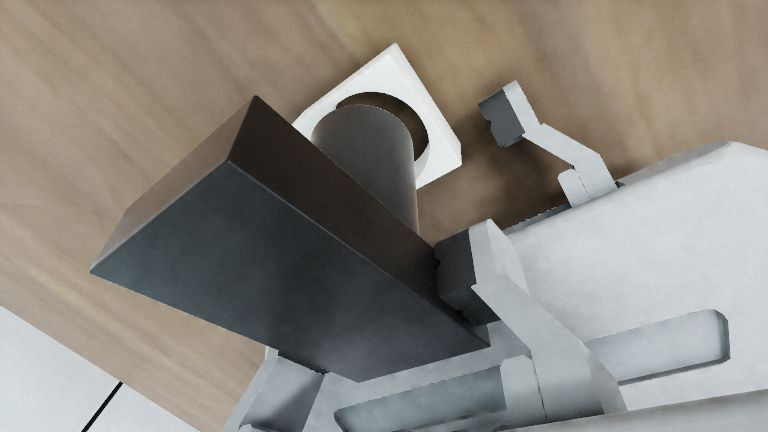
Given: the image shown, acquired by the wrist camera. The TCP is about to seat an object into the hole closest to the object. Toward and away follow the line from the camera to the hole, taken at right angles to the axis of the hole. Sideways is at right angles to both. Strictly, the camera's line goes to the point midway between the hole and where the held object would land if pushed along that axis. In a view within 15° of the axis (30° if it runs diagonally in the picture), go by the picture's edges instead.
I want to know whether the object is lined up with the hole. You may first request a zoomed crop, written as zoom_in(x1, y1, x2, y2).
zoom_in(170, 0, 580, 410)
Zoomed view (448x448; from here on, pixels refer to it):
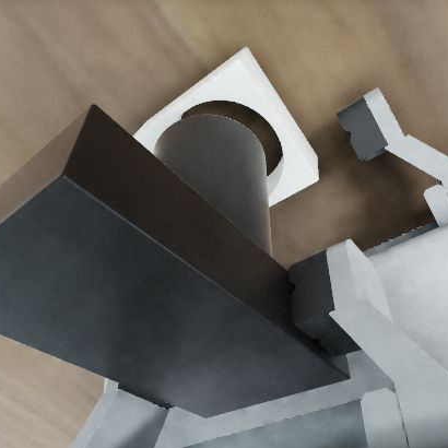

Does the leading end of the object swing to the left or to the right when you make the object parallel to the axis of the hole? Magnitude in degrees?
Right, 12.2 degrees

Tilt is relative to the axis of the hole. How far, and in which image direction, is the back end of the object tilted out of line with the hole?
12.2° to the right
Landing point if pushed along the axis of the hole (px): [214, 151]
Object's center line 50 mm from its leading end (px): [200, 293]

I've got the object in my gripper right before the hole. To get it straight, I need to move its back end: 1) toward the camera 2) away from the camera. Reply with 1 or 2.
1

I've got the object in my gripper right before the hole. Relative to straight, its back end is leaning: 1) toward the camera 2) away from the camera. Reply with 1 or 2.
2
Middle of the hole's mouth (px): [223, 160]
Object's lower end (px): [209, 162]
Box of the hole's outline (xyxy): [165, 100, 283, 211]
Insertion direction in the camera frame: [0.14, -0.56, 0.81]
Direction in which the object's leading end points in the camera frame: [0.01, -0.75, 0.66]
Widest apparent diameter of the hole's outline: 120 px
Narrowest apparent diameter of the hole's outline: 109 px

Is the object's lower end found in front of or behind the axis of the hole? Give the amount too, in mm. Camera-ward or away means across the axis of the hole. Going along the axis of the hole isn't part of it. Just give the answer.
In front, 1.9 mm

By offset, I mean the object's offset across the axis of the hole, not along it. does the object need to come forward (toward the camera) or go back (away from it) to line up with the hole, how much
back, 1.9 mm
